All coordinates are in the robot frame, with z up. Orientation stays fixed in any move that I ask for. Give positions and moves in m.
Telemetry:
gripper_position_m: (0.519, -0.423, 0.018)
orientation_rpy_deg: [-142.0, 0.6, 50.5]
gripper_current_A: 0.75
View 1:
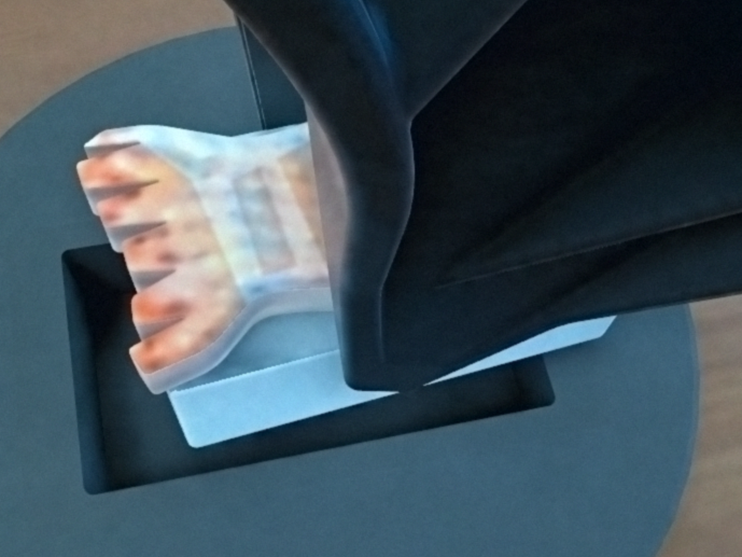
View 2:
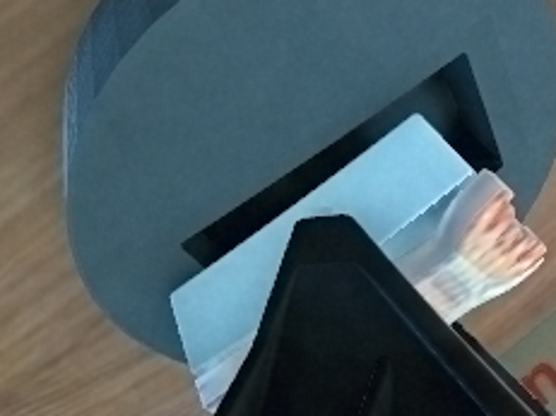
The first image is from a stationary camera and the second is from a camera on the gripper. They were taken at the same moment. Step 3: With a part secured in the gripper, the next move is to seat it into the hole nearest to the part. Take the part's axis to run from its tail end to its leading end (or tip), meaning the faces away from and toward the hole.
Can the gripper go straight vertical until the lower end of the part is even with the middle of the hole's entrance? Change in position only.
(0.000, 0.000, -0.002)
